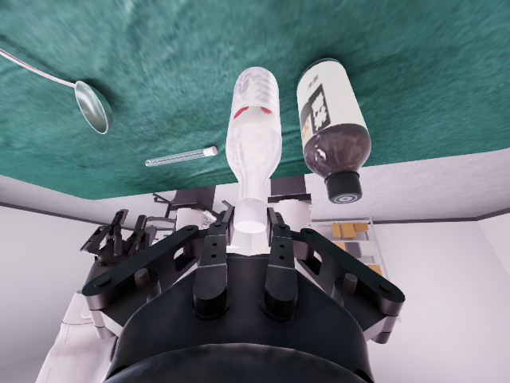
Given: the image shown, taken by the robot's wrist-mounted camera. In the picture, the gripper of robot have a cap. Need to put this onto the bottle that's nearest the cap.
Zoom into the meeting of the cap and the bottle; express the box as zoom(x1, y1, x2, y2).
zoom(200, 150, 300, 250)
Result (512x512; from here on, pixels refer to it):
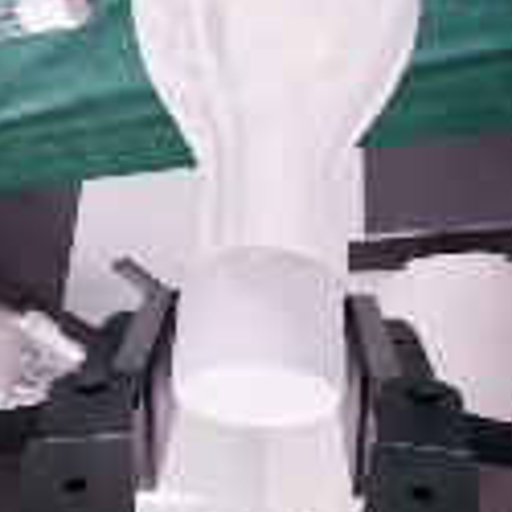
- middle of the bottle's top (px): [264, 267]
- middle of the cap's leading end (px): [262, 291]
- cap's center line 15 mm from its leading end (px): [259, 362]
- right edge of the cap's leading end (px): [350, 295]
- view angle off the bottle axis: 69°
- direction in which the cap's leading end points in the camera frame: [0.02, -0.82, 0.57]
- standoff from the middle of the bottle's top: 0.53 cm
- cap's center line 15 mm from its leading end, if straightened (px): [259, 367]
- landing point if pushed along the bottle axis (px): [263, 266]

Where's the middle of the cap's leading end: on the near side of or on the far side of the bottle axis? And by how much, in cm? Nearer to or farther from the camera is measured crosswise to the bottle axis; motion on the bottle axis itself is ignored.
Hard to tell from this view: probably between 0.80 cm to the near side and 0.20 cm to the far side. I'd look again from closer, or from another side.

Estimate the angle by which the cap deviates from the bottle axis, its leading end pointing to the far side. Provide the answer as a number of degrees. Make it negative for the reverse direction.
10

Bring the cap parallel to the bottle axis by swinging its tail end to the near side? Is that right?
no
